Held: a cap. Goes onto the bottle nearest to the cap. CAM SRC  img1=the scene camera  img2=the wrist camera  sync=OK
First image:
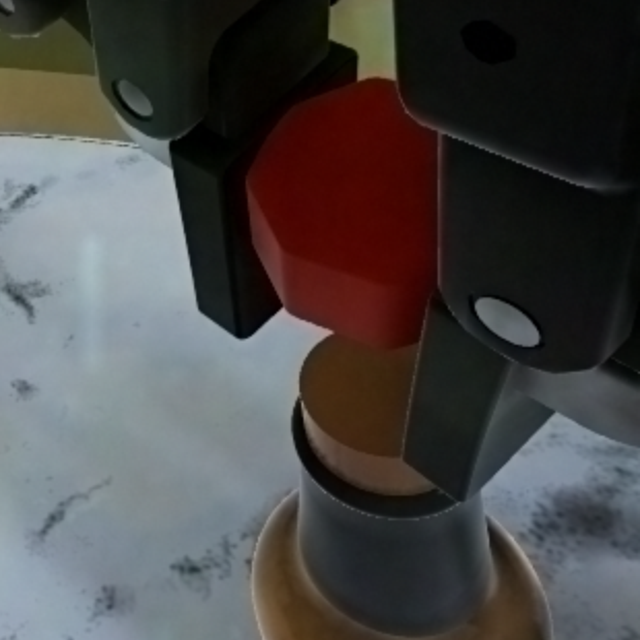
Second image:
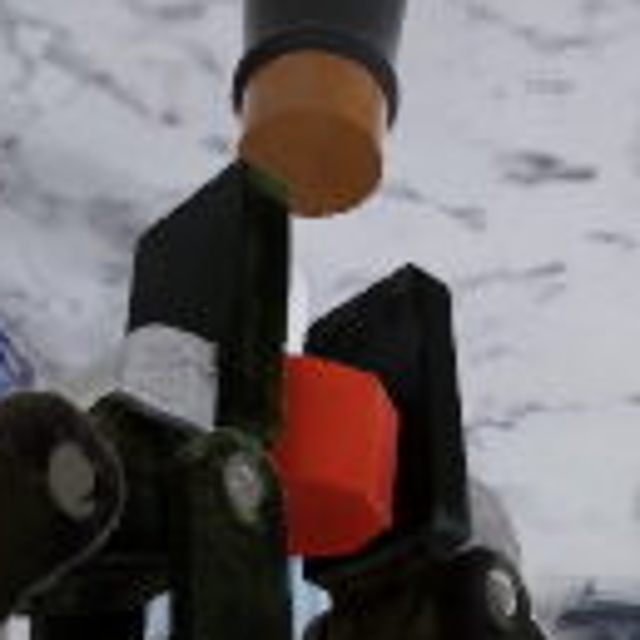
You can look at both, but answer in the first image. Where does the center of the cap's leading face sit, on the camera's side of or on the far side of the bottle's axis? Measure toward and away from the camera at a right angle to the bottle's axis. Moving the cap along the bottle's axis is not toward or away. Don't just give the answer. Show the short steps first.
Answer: The first image: leading end at (380, 242), bottle at (381, 387)
The second image: leading end at (292, 406), bottle at (309, 165)
Let g be the gap along the axis, d the offset away from the first image's camera, and s the offset to the right in the first image
s ≈ 0.5 mm
In the first image it looks 15.0 mm out along the axis: 0.51 g + 0.86 d = 15.0
In the second image it looks 28.2 mm out along the axis: 0.68 g - 0.73 d + 0.02 s = 28.2
Solving: g = 36.8 mm, d = -4.4 mm
Answer: camera's side

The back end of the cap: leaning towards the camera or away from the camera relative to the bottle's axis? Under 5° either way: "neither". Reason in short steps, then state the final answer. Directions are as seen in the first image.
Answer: If it were straight, the cap would be seen about 38° from end-on
It's seen about 30° from end-on
Its back end leans 38 - 30 = 8° towards the camera, so its leading end points away from the camera
Answer: towards
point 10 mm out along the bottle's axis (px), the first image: (379, 346)
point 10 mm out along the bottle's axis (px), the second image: (305, 218)
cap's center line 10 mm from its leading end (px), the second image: (287, 485)
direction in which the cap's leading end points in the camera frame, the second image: [0.04, -0.80, 0.60]
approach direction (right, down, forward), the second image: [0.05, -0.71, 0.70]
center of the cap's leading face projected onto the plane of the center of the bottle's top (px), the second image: (310, 188)
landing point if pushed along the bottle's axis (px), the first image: (387, 416)

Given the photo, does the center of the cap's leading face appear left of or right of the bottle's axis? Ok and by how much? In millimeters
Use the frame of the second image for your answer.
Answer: right, 0.4 mm
